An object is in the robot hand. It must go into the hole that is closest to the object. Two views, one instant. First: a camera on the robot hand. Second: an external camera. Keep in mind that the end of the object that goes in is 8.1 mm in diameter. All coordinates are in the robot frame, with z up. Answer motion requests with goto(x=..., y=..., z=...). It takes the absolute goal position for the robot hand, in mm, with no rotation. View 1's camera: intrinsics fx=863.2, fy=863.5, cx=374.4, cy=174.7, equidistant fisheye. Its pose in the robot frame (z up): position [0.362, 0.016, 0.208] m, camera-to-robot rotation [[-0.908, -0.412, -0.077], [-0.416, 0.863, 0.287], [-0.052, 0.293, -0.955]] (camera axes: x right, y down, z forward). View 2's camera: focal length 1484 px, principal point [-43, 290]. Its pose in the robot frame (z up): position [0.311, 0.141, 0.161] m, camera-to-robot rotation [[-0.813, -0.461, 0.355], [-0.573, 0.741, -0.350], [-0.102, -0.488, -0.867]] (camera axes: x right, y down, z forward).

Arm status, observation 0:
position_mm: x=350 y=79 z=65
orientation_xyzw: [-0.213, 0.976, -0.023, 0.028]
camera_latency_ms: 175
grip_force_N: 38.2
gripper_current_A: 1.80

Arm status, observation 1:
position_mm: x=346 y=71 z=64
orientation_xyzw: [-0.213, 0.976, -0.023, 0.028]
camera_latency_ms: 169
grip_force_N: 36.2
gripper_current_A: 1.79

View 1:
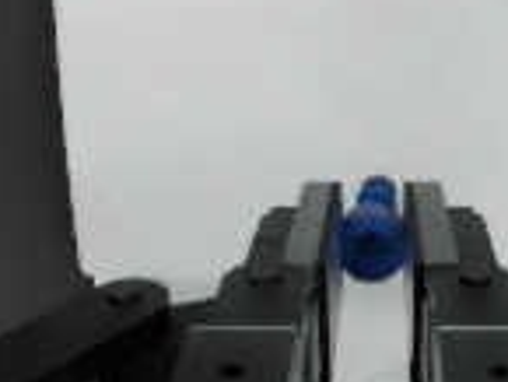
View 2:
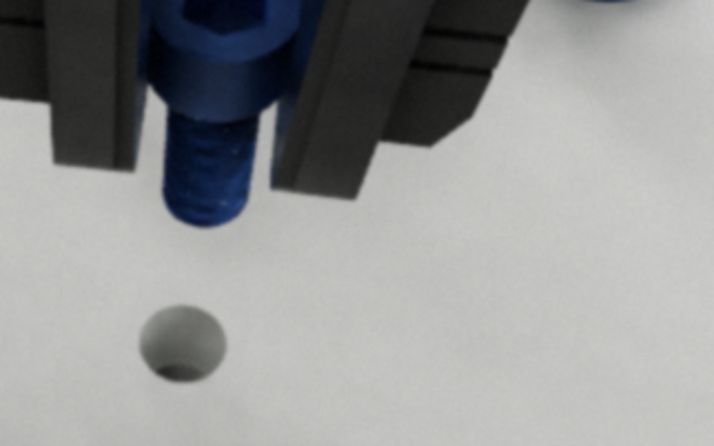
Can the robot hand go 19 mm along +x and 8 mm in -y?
goto(x=365, y=63, z=64)

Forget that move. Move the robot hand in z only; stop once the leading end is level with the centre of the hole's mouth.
goto(x=346, y=71, z=44)

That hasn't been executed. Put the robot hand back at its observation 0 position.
goto(x=350, y=79, z=65)

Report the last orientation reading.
[-0.213, 0.976, -0.023, 0.028]
